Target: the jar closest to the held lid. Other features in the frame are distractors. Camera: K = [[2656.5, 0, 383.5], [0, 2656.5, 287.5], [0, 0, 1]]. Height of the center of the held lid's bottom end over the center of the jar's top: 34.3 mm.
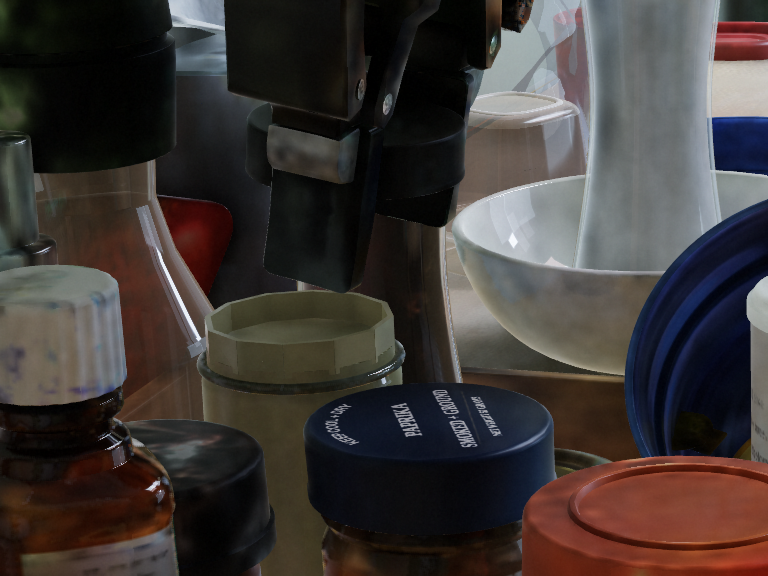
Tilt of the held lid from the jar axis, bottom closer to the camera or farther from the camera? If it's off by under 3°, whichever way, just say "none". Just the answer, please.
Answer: none
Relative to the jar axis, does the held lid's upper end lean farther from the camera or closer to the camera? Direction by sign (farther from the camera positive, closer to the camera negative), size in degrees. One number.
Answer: -2
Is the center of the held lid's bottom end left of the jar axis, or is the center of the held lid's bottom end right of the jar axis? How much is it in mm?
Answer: Right, 14 mm
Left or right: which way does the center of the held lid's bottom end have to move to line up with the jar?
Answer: Left
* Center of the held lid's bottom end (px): [355, 170]
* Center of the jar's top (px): [298, 316]
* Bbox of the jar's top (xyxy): [204, 290, 393, 343]
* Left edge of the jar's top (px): [203, 320]
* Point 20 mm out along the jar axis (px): [294, 232]
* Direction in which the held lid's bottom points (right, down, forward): [-0.03, 0.95, 0.31]
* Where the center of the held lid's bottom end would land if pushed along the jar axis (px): [361, 314]
